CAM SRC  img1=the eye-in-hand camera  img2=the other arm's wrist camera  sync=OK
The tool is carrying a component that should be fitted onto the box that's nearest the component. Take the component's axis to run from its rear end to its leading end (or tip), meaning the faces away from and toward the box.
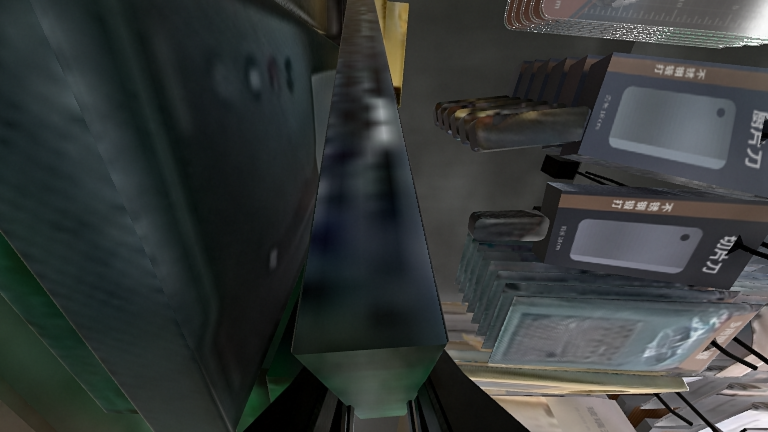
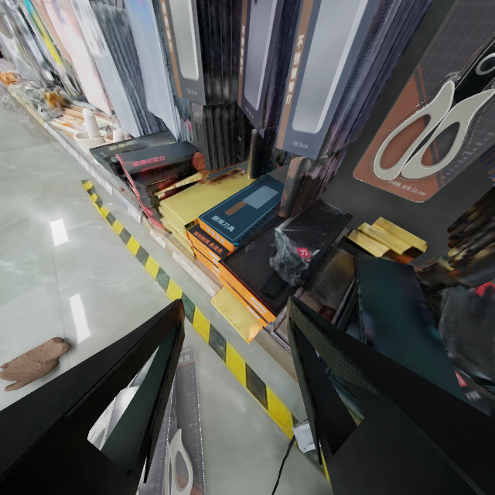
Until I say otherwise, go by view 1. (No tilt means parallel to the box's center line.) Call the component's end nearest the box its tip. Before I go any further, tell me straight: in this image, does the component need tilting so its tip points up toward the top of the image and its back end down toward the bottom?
Yes
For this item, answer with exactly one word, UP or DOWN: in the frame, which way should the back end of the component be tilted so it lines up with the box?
DOWN
